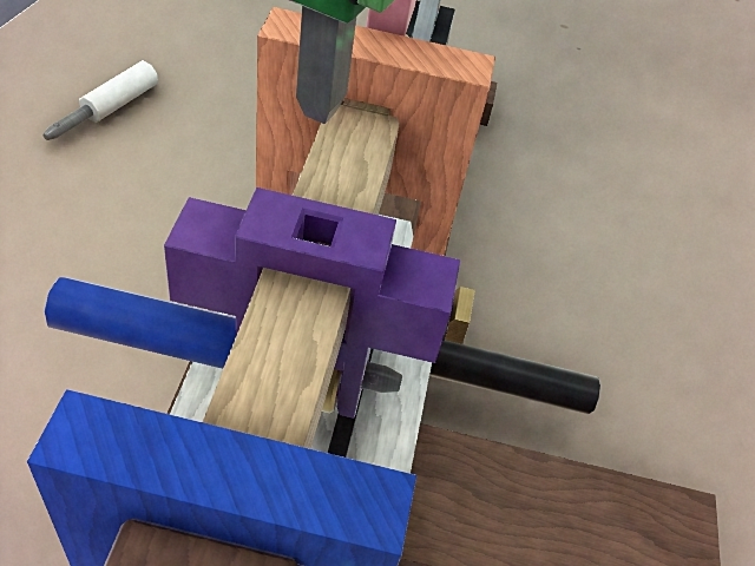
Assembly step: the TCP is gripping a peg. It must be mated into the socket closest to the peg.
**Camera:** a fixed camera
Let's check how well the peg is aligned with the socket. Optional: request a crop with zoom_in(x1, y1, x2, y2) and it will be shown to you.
zoom_in(170, 0, 540, 370)
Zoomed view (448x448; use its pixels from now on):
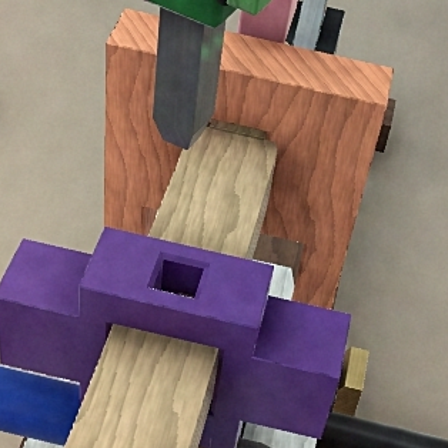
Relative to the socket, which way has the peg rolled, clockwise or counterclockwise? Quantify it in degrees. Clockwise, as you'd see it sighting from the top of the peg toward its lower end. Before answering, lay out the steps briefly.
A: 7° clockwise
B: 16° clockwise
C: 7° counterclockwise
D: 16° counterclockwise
Across its lower end, its midline runs from (166, 132) to (196, 144)
Matched to the socket, that would run from (165, 134) to (197, 142)
So it's rolled about 16° clockwise
Answer: B
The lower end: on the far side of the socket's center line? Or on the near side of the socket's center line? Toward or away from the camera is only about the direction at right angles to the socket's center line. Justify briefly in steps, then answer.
Lower end at (181, 138), socket at (178, 275)
Gap along the axis ≈ 33.4 mm
Pushed straight in, it lands at (170, 270)
Its miss has a component of 3.7 px to the far side
Scale that way ≈ 3.62 px/mm
Offset = 3.7 / 3.62 = 1.0 mm
Answer: far side
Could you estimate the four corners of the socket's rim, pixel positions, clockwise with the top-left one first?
(162, 254), (206, 264), (196, 296), (150, 286)
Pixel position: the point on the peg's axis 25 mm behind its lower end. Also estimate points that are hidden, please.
(193, 11)
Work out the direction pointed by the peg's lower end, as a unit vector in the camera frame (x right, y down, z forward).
[-0.13, 0.64, 0.76]
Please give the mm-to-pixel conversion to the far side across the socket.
3.6
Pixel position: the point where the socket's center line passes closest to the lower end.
(191, 143)
